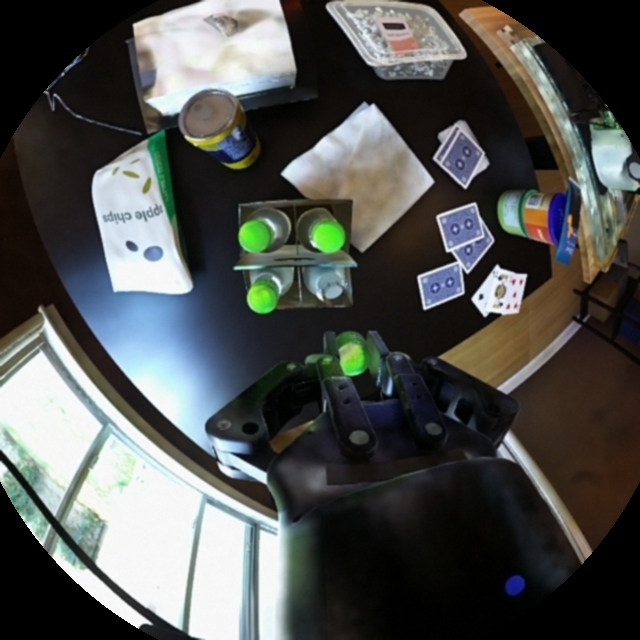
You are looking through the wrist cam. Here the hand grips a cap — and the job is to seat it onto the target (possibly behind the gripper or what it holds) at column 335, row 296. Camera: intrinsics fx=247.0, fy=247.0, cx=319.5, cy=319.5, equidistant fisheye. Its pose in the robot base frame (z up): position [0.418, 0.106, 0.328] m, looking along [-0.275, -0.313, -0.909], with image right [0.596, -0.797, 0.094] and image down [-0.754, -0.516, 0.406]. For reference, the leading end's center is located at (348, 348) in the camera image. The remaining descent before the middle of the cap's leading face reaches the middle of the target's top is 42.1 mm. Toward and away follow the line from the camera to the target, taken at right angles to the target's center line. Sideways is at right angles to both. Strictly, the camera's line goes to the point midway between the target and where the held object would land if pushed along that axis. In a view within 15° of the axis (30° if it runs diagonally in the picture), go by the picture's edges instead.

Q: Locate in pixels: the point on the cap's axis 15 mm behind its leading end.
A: (352, 358)
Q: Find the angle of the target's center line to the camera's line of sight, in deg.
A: 21°
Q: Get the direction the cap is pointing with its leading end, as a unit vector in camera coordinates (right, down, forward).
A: [-0.07, -0.34, 0.94]
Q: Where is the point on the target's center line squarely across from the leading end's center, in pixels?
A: (345, 316)
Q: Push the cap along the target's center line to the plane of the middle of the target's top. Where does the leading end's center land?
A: (339, 323)
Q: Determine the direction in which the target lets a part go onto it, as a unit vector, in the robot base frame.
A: [0.00, 0.00, -1.00]
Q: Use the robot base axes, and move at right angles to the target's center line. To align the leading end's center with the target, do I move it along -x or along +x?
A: +x
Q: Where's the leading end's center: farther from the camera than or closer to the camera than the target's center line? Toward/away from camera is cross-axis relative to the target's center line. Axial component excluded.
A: farther
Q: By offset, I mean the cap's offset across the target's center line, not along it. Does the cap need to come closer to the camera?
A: Yes.
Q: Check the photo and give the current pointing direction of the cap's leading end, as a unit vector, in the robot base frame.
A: [-0.04, -0.06, -1.00]
